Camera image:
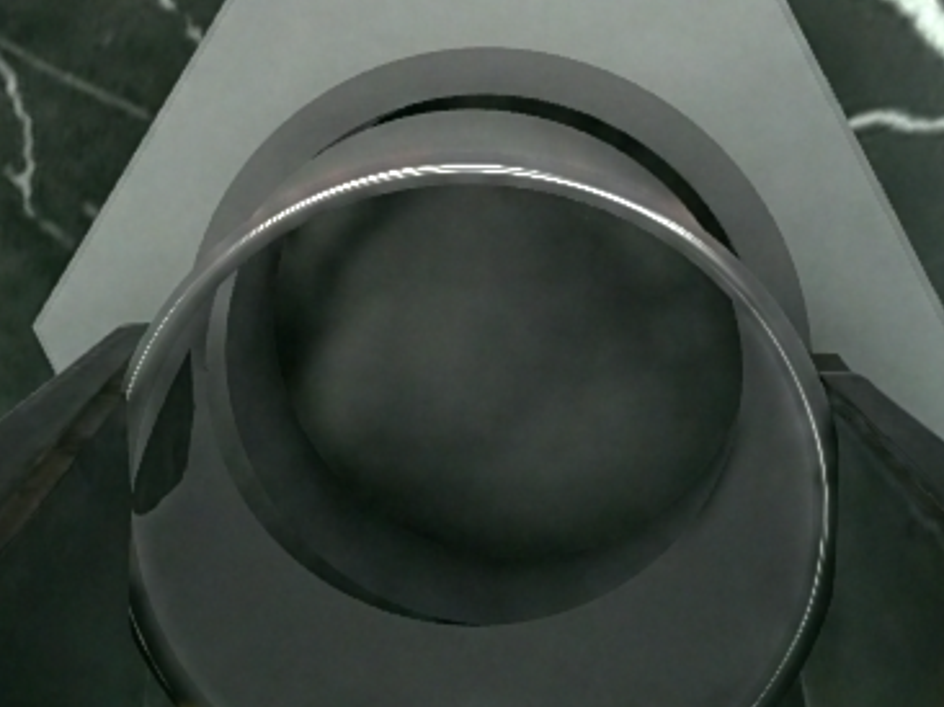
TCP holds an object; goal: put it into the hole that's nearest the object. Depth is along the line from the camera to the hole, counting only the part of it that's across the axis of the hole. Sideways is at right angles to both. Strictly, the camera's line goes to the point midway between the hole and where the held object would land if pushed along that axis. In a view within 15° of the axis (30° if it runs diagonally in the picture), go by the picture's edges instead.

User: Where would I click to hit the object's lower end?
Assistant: (471, 378)
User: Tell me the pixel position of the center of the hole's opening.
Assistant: (486, 364)
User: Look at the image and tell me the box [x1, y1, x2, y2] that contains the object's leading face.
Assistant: [203, 110, 746, 628]
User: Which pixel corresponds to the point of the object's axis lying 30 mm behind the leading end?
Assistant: (469, 497)
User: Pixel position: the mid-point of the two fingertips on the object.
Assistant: (469, 326)
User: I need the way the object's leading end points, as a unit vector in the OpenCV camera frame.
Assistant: [0.05, -0.19, 0.98]
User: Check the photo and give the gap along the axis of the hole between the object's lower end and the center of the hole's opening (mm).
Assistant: 7.9 mm
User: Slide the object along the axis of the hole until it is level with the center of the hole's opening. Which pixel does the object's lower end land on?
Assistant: (481, 361)
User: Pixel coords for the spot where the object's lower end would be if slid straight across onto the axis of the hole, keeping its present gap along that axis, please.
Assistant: (476, 381)
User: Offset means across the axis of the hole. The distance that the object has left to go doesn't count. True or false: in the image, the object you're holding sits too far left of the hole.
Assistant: True
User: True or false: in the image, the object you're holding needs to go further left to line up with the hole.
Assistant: False
